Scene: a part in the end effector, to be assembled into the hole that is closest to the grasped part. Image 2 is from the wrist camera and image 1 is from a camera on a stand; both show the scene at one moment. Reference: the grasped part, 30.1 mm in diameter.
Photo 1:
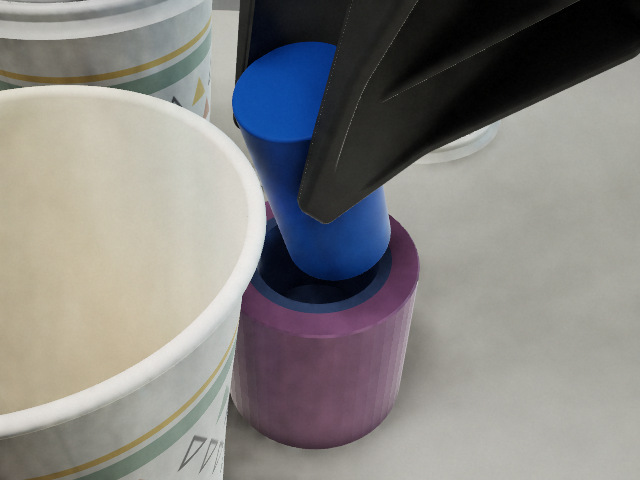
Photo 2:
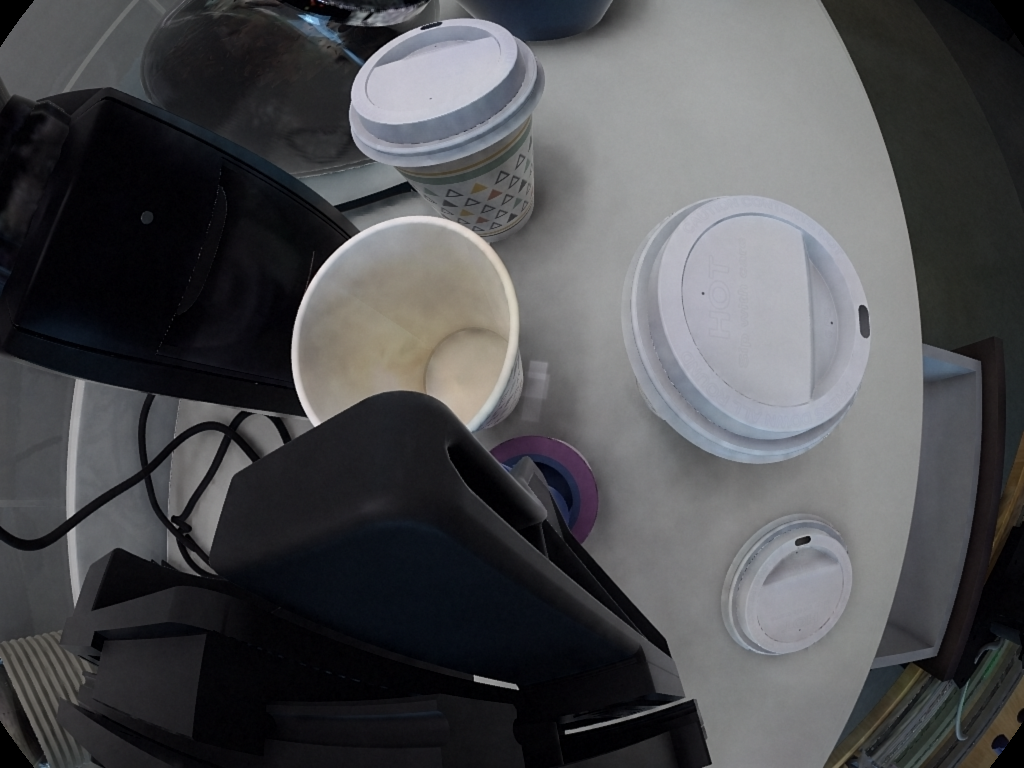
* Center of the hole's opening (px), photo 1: [318, 256]
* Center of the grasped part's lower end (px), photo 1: [338, 235]
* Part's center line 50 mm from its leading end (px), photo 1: [305, 116]
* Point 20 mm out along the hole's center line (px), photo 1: [319, 203]
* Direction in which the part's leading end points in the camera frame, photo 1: [0.17, 0.53, 0.83]
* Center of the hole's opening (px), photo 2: [531, 501]
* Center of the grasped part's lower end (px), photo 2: [534, 517]
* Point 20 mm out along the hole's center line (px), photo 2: [525, 508]
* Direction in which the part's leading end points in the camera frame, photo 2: [0.35, 0.35, 0.87]
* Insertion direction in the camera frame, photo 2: [0.17, 0.14, 0.98]
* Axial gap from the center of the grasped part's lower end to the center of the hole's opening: 5.6 mm
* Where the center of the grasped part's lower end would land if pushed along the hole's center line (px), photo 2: [536, 515]
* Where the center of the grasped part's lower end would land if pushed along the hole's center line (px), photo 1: [337, 249]
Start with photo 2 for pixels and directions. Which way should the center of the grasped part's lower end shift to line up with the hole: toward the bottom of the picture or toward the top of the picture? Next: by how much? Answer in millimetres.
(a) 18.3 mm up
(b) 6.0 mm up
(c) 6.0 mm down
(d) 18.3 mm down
b
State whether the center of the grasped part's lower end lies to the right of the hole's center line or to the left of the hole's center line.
Right
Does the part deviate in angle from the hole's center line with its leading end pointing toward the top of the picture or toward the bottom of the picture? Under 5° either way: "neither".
Down
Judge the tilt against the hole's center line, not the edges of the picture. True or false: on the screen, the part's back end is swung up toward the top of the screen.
True
